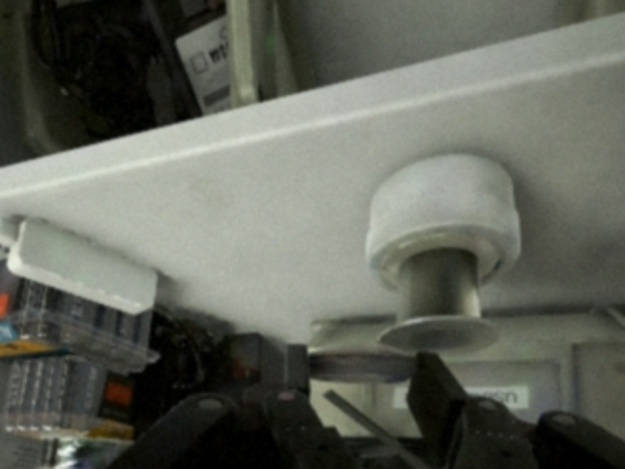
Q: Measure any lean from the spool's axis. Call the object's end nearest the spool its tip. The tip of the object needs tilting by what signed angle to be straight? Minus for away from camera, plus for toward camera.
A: -9°

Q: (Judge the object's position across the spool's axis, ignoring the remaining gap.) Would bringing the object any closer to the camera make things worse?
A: Yes

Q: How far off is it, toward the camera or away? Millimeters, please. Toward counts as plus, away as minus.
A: +8.4 mm

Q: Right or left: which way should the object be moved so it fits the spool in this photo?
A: right

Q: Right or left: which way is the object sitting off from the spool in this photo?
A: left
